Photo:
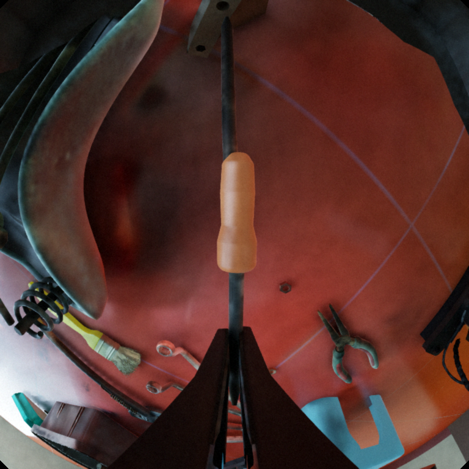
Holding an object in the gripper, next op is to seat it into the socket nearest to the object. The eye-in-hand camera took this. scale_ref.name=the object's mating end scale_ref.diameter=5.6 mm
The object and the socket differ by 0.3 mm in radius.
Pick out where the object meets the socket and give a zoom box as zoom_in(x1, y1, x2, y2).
zoom_in(170, 0, 270, 100)
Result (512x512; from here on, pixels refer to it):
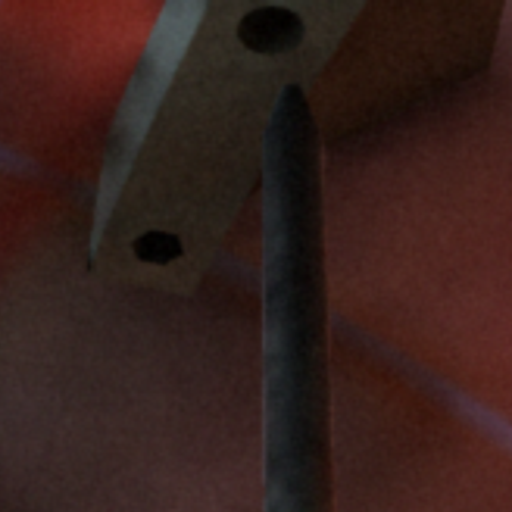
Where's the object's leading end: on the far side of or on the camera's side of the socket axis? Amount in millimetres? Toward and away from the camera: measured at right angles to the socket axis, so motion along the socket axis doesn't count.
Far side, 5.7 mm
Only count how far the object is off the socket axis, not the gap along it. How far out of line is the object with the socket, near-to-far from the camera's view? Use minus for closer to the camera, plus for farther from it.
+5.7 mm
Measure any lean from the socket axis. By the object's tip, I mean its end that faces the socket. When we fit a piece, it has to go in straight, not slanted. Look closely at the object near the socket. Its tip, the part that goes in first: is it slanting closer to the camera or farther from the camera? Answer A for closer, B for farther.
A
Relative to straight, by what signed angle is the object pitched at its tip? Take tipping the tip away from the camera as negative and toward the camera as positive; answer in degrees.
+8°
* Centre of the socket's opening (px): (271, 30)
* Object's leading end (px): (291, 90)
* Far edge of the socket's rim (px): (270, 55)
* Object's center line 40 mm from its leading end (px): (290, 392)
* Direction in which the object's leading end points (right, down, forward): [-0.01, -0.99, -0.11]
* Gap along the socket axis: 3.2 mm
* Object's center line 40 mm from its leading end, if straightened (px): (290, 353)
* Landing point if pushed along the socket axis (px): (291, 74)
